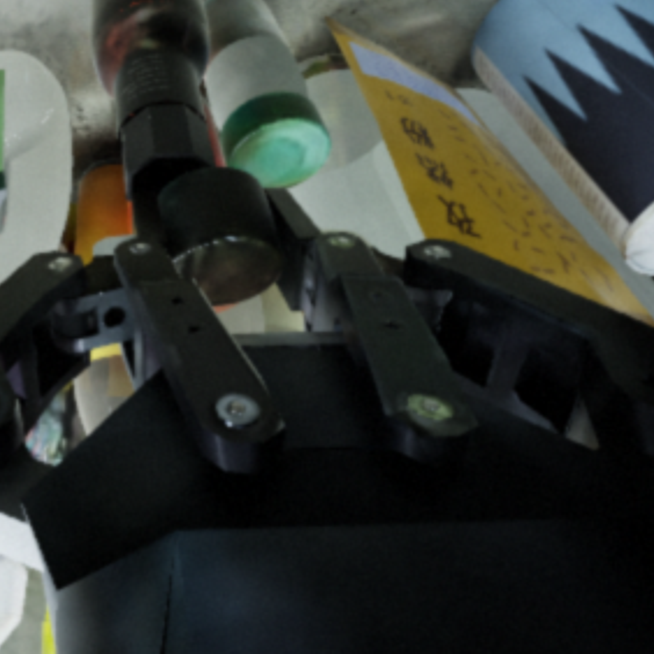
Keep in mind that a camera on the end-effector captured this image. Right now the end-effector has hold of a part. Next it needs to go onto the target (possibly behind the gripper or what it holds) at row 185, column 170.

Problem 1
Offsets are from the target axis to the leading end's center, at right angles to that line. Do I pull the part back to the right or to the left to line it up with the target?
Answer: left
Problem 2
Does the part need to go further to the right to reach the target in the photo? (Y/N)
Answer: N
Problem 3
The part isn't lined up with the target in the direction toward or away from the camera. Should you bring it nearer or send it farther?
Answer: Nearer
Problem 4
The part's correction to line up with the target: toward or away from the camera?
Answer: Toward
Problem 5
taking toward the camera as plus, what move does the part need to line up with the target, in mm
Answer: +7.4 mm
